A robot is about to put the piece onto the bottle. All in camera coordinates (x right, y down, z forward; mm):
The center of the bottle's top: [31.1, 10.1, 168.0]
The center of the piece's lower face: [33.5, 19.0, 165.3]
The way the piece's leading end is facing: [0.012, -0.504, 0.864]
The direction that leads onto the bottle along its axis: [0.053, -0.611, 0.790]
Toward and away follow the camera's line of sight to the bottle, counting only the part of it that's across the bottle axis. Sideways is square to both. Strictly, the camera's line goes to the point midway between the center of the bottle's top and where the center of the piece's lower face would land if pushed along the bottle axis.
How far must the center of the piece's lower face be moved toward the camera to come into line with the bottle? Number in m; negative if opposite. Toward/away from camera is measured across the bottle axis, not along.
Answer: 0.0059
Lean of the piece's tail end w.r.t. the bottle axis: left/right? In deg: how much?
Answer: right, 4 degrees
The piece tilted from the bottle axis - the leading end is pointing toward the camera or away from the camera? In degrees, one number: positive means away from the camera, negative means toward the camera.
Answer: 7
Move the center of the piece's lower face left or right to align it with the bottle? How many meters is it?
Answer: left, 0.0015 m
